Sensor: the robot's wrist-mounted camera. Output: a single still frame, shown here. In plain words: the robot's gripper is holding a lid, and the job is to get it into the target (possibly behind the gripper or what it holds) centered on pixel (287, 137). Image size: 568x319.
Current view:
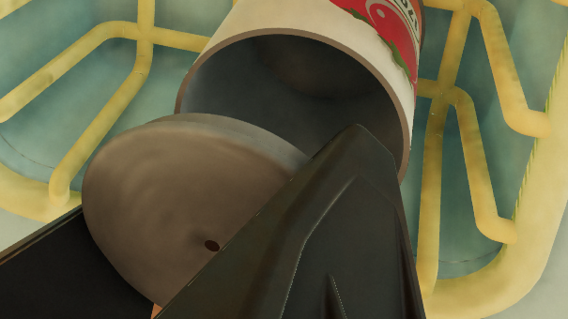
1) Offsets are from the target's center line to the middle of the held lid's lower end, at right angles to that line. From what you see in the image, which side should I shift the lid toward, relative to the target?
The right
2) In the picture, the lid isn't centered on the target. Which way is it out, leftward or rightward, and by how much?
Leftward, 4.8 mm
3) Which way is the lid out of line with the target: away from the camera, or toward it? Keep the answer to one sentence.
It is out of line away from the camera.
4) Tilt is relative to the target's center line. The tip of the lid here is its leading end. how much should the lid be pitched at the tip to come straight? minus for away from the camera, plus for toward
-9°
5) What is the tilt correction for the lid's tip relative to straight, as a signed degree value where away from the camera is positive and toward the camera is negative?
+9°
